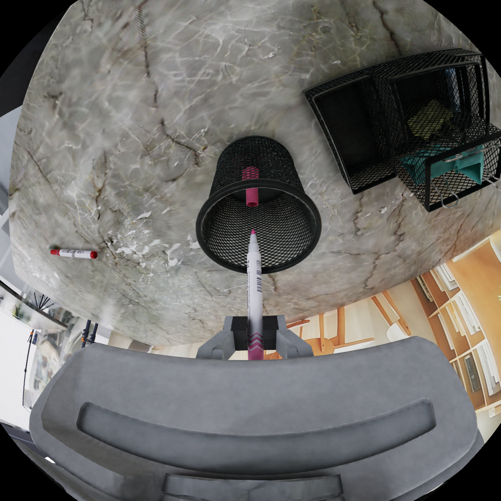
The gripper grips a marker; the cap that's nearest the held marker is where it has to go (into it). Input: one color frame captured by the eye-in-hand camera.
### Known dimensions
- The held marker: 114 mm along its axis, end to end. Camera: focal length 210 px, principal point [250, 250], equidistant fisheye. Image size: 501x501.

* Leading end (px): [253, 229]
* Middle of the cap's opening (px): [252, 204]
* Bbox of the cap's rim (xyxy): [247, 202, 257, 206]
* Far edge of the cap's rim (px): [252, 206]
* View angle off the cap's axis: 66 degrees
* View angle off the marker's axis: 56 degrees
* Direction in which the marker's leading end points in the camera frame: [-0.01, -0.88, 0.47]
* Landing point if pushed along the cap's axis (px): [252, 203]
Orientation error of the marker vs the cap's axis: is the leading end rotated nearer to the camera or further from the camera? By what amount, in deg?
Further, 17 degrees
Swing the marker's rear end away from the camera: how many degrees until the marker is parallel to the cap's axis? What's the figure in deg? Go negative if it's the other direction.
17
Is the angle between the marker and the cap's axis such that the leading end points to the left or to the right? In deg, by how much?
0 degrees
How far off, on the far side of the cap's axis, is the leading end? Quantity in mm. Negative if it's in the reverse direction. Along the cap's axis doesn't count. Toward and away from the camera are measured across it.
-1.5
